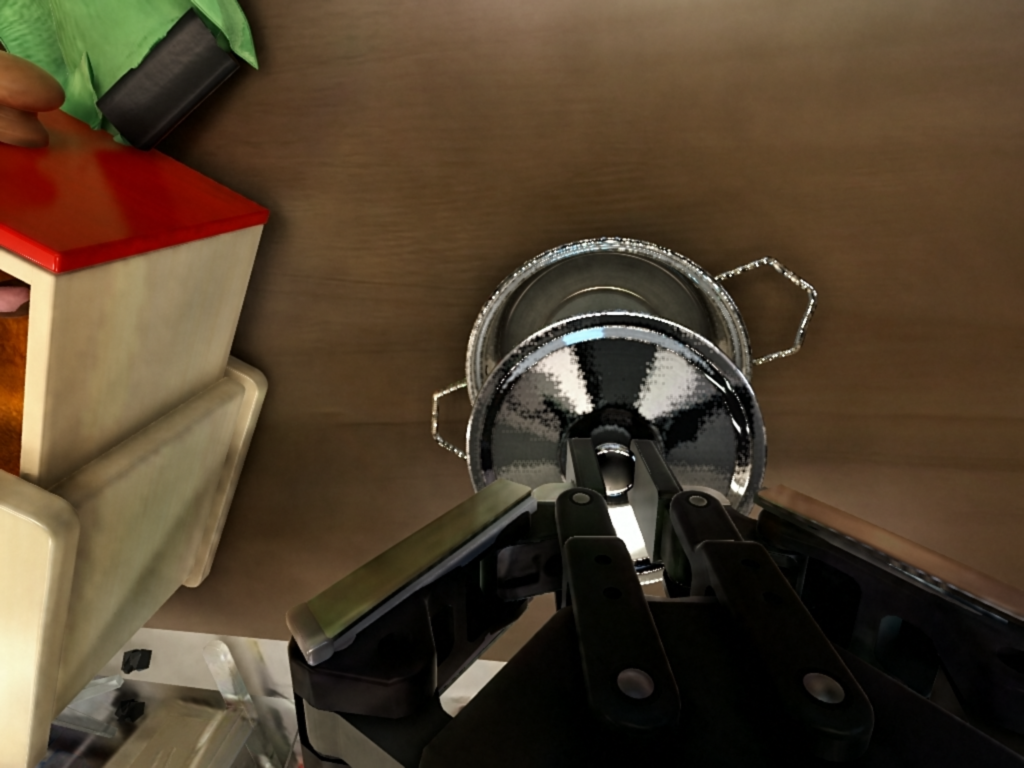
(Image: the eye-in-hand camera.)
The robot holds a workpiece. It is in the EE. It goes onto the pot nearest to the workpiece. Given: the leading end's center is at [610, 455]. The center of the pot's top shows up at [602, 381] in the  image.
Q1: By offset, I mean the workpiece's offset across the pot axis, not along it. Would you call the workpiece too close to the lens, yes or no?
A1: No

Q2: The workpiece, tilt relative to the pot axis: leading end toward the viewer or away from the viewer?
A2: away

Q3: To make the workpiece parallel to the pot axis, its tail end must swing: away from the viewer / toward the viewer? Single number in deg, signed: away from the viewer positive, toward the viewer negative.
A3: 9

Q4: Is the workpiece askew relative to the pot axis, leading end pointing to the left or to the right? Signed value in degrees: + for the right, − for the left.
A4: -1

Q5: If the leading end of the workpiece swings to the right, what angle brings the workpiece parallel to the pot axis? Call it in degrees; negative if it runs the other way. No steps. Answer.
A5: 1

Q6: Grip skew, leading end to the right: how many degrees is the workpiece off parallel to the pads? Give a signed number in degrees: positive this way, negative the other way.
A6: 7

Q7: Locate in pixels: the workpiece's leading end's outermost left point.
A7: [467, 457]

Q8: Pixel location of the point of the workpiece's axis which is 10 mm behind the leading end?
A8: [611, 468]

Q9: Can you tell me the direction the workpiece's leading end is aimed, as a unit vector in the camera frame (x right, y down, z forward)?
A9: [0.14, -0.26, 0.95]

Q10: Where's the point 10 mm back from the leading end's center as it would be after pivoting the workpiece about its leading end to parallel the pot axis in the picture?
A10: [610, 472]

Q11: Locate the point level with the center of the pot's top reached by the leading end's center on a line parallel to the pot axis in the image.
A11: [609, 427]
